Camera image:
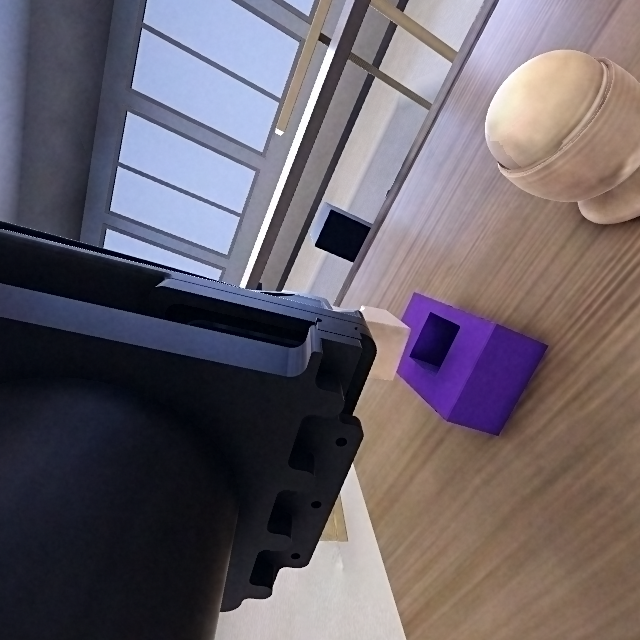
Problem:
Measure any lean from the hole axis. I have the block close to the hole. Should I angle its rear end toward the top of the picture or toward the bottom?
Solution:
Top

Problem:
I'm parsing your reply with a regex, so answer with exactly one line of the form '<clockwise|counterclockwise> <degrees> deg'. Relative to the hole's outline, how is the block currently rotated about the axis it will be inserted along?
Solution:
clockwise 4 deg

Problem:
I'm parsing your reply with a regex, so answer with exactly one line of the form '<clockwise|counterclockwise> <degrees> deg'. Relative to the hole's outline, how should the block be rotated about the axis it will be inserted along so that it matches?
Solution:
counterclockwise 4 deg

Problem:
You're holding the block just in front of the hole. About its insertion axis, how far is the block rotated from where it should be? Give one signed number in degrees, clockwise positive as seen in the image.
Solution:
+4°

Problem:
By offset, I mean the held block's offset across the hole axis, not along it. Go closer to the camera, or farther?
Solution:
Farther.

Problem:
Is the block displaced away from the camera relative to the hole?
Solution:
No

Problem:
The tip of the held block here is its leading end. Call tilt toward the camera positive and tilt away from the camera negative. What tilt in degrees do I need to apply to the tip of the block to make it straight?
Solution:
+2°

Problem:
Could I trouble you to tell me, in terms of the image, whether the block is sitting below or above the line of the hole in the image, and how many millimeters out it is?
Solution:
Below, 8.5 mm
